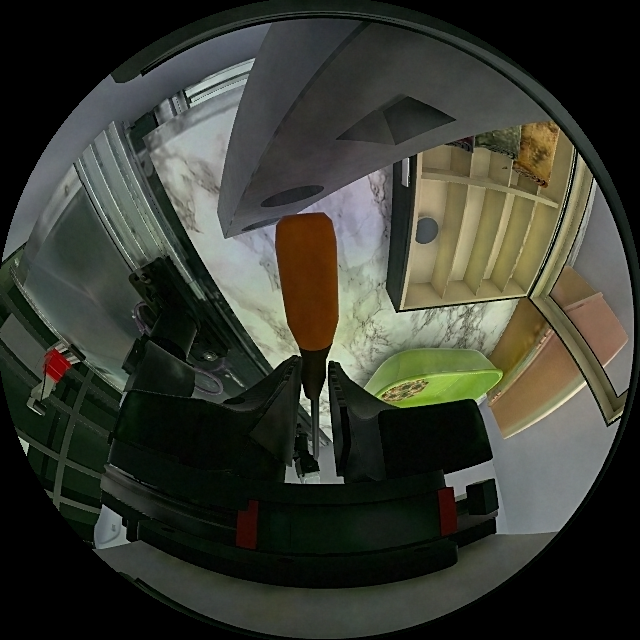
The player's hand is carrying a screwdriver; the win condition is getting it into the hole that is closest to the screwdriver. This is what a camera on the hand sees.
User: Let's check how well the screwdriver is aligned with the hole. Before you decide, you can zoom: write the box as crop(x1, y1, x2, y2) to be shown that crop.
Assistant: crop(170, 130, 460, 420)
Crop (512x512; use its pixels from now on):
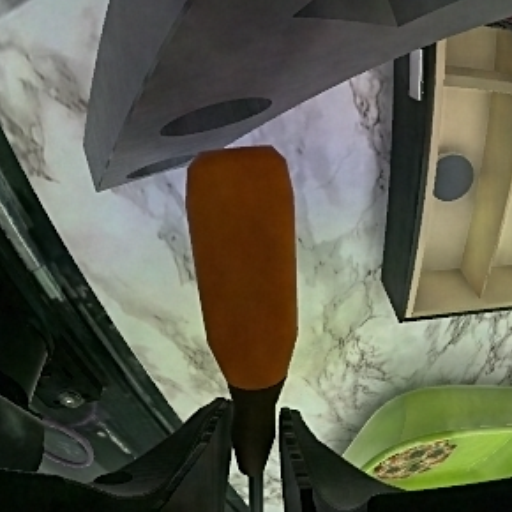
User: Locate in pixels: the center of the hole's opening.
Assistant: [216, 117]
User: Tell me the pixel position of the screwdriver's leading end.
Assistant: [236, 146]
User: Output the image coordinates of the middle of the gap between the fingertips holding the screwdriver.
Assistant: [255, 401]
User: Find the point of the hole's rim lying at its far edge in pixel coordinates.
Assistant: [219, 127]
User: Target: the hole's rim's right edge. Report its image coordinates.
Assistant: [272, 103]
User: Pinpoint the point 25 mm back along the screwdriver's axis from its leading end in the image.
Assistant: [241, 241]
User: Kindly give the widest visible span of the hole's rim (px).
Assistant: 116
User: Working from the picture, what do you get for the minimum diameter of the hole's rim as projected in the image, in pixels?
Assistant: 24
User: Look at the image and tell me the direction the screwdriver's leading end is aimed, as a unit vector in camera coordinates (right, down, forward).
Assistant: [-0.04, -0.89, -0.46]
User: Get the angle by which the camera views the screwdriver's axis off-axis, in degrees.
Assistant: 89.9
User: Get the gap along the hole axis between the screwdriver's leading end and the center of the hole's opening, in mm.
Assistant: 10.5
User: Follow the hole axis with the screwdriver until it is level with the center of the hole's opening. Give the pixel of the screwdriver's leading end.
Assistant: [225, 108]
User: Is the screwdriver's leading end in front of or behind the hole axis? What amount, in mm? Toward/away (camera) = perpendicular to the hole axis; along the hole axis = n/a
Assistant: Unclear from this view: somewhere between 11.0 mm in front and 0.0 mm. A closer look or another angle would help.
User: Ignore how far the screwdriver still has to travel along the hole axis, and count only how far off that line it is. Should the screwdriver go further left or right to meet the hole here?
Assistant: left
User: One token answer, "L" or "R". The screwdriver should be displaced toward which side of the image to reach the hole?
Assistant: L
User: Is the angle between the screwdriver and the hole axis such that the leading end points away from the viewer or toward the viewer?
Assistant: toward
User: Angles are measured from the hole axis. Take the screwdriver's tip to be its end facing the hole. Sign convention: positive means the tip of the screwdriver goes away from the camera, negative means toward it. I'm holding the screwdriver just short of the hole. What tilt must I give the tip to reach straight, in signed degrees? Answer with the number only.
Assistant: 7.8
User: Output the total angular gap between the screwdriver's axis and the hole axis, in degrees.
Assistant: 14.6
